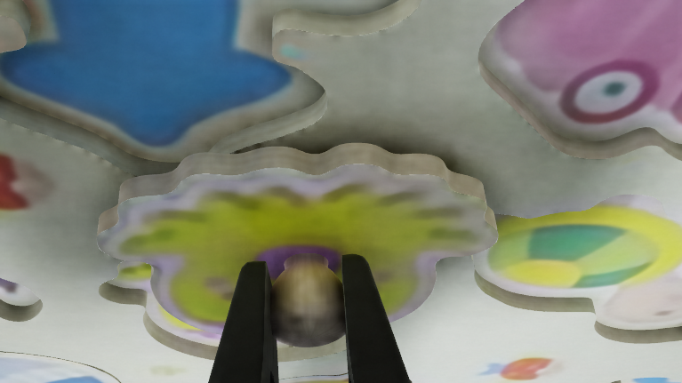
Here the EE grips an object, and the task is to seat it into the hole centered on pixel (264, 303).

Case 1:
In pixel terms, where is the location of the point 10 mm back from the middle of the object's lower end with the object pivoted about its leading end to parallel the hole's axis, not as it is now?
[300, 301]

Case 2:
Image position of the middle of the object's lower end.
[299, 244]

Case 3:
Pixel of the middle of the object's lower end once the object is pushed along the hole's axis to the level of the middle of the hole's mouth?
[299, 215]

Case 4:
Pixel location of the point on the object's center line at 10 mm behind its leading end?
[301, 301]

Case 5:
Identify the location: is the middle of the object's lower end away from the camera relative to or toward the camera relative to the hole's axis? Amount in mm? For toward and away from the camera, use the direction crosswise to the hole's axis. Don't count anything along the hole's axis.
33 mm toward

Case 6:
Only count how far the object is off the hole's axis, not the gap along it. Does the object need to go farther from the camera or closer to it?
Farther from the camera, by 33 mm.

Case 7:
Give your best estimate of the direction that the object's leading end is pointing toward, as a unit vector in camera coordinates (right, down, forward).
[-0.06, -0.83, 0.55]

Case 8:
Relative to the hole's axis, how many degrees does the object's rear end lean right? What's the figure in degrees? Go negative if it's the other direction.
1

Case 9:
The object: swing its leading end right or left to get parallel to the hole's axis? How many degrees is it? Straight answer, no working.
1° right

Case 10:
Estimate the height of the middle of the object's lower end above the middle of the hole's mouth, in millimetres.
5
